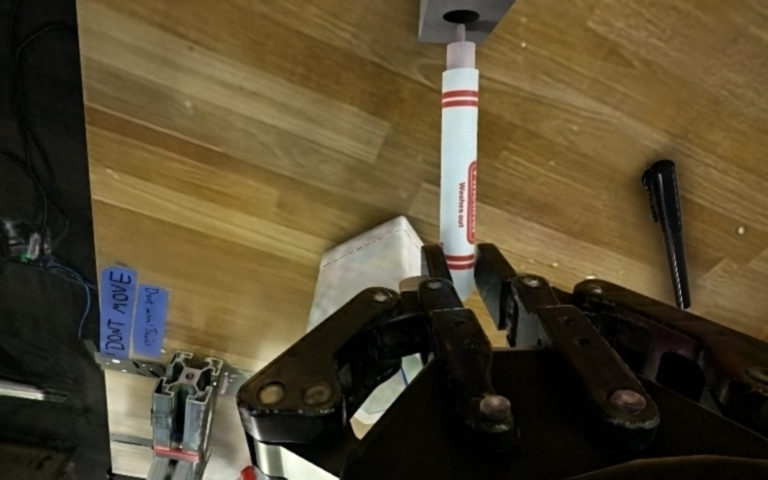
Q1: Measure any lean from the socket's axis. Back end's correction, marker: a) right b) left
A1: b
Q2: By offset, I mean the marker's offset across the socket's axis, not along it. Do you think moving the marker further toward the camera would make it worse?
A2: No
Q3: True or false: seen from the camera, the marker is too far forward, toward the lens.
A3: False
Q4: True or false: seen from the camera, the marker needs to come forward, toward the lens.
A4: True
